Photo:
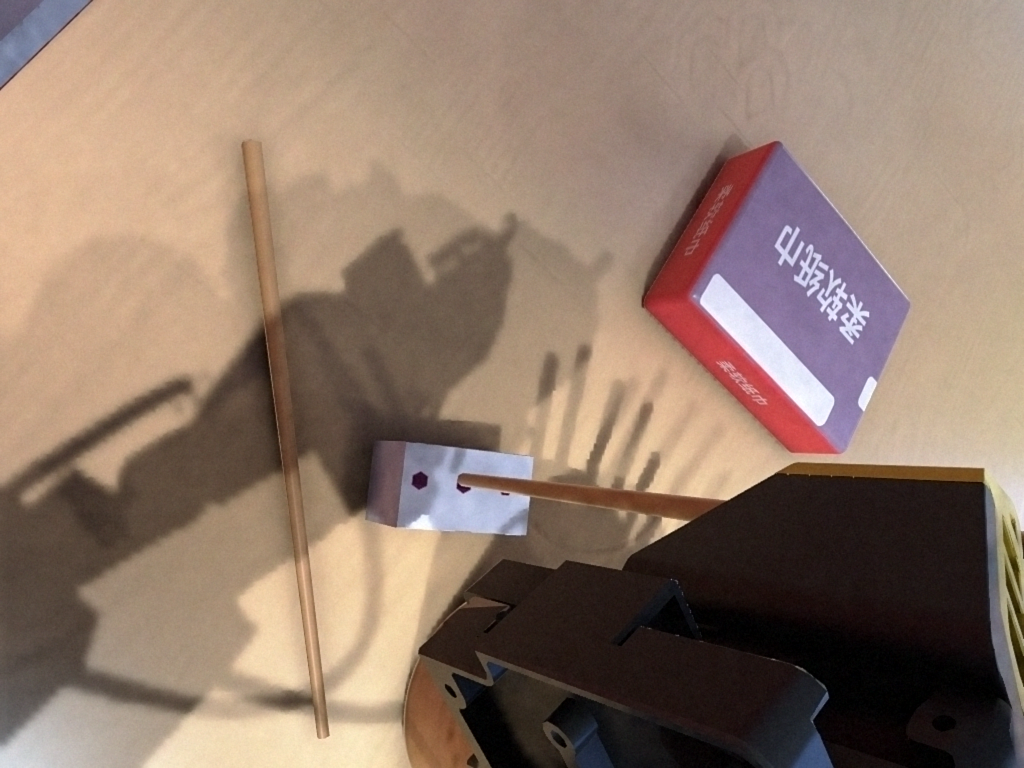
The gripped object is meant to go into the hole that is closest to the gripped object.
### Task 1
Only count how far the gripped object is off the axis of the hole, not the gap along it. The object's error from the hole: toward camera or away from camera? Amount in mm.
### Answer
Toward camera, 5.8 mm.
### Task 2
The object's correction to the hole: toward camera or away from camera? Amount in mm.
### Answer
Away from camera, 5.8 mm.
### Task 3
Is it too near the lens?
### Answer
Yes
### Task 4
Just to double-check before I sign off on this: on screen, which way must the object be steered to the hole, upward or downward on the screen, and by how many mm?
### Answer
Downward, 1.9 mm
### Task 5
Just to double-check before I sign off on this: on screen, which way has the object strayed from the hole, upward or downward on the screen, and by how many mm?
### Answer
Upward, 1.9 mm
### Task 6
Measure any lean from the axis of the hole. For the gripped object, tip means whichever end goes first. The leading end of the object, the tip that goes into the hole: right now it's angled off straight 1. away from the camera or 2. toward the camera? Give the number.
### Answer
2
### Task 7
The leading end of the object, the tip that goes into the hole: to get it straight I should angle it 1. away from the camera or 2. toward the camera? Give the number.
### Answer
1
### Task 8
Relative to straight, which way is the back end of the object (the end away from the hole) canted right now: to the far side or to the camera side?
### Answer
Far side
